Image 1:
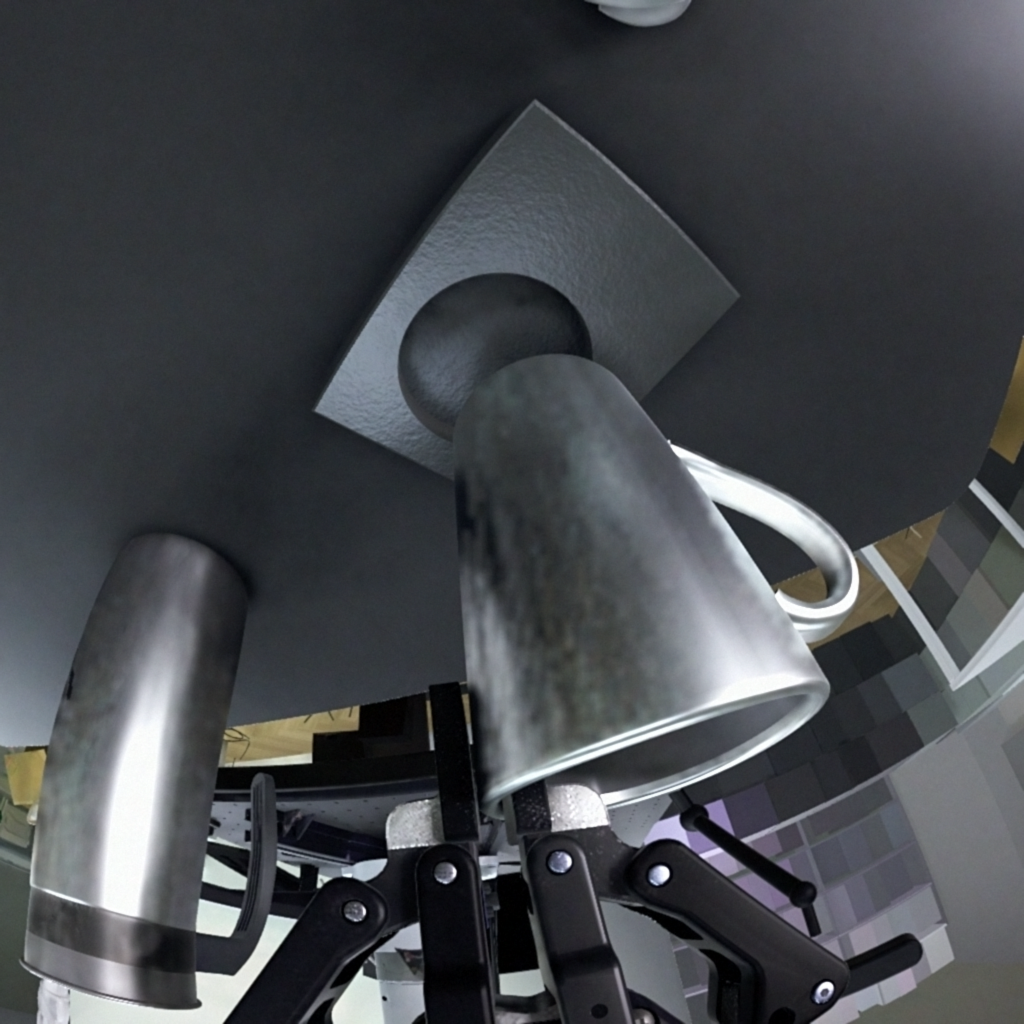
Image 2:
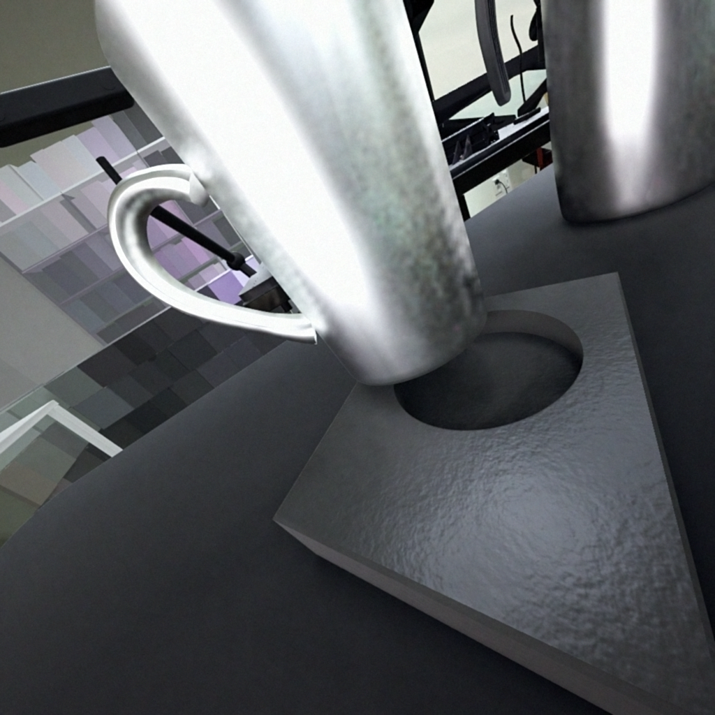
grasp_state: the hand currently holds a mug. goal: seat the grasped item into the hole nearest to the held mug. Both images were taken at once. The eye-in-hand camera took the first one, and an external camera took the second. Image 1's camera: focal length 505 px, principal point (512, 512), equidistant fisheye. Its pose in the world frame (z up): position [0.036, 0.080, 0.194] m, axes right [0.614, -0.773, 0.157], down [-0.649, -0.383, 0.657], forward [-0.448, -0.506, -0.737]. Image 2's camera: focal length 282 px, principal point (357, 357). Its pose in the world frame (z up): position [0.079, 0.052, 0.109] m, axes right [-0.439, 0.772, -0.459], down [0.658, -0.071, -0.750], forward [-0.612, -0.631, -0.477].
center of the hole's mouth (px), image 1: (497, 368)
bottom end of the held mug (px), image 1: (543, 431)
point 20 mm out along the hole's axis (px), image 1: (505, 393)
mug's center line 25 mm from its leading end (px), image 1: (560, 476)
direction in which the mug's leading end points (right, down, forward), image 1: [-0.18, -0.72, 0.67]
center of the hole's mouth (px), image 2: (473, 359)
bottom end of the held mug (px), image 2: (413, 338)
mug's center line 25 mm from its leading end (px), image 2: (389, 293)
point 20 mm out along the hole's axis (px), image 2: (459, 320)
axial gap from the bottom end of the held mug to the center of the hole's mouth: 8.2 mm
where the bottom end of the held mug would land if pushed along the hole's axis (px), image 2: (419, 351)
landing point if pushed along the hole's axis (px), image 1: (539, 420)
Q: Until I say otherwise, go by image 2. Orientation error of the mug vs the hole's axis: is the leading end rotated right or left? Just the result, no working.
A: right
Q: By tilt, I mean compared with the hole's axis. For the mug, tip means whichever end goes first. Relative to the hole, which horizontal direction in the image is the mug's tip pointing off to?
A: Right
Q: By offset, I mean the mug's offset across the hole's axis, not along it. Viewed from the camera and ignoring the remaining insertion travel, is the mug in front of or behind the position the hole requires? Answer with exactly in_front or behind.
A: behind
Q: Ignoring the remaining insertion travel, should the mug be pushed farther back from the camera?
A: No.
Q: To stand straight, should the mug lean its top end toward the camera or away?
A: toward
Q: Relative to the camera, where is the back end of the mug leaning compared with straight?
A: Away from the camera
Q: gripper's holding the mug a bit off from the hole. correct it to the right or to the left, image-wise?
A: to the right
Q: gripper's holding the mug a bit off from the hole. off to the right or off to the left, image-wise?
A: to the left
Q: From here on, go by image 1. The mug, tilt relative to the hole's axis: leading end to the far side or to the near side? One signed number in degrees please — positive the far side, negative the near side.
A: -5
